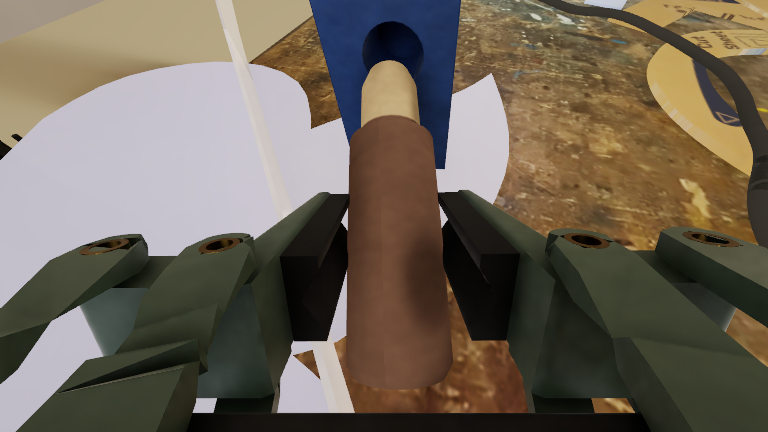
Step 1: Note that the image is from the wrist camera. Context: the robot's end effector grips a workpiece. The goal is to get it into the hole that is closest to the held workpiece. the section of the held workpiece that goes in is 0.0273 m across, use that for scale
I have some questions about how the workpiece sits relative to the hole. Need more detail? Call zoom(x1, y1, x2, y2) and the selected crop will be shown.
zoom(160, 0, 560, 400)
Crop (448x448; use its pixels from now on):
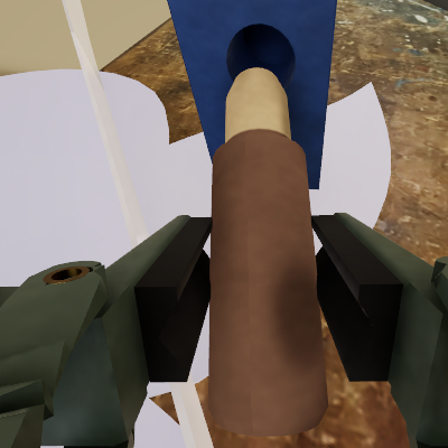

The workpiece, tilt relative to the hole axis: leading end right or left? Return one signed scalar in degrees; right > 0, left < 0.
-18

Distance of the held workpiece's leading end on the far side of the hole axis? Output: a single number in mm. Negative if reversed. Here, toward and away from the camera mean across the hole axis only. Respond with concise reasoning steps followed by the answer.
Leading end at [255, 84], hole at [260, 64]
Gap along the axis ≈ 8.5 mm
Pushed straight in, it lands at [259, 73]
Its miss has a component of 8.5 px away from the camera
Scale that way ≈ 2.47 px/mm
Offset = 8.5 / 2.47 = 3.4 mm
Final answer: 3.4

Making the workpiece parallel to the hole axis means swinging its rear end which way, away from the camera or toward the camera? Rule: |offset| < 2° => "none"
toward
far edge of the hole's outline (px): [249, 95]
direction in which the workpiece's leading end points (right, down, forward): [-0.03, -0.96, 0.27]
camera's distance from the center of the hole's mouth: 14.1 cm
